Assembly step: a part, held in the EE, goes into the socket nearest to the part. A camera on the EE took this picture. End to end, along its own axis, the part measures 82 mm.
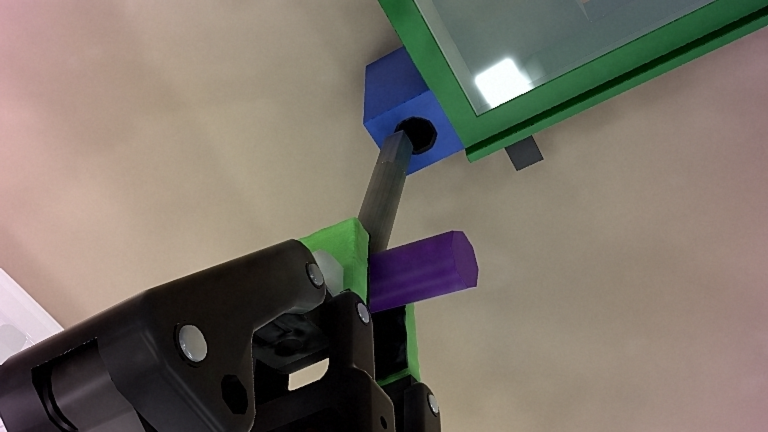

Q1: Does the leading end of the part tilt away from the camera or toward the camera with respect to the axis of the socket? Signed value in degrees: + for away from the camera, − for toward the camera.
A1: -3

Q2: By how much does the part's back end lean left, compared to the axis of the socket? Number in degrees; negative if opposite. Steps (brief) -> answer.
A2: Leading end at (400, 138)
50 mm back along its center line: (372, 231)
If it were straight, that would be at (404, 223)
The difference has a component of 32.5 px left
At about 3.31 px/mm, that's 32.5 / 3.31 = 9.8 mm
Its back end leans asin(9.8 / 50) = 11° that way, so its leading end points right
Answer: 11

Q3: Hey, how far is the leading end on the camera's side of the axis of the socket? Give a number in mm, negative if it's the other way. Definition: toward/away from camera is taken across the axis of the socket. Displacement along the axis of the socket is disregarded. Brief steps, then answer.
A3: Leading end at (400, 138), socket at (415, 136)
Gap along the axis ≈ 3.9 mm
Pushed straight in, it lands at (399, 133)
Its miss has a component of 3.8 px toward the camera
Scale that way ≈ 2.39 px/mm
Offset = 3.8 / 2.39 = 1.6 mm
Answer: 1.6

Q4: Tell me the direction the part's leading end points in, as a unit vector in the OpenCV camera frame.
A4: [0.19, -0.65, 0.74]

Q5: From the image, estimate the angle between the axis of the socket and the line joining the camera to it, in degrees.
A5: 30

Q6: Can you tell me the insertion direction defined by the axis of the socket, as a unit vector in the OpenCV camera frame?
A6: [0.00, -0.60, 0.80]

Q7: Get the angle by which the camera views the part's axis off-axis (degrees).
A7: 36
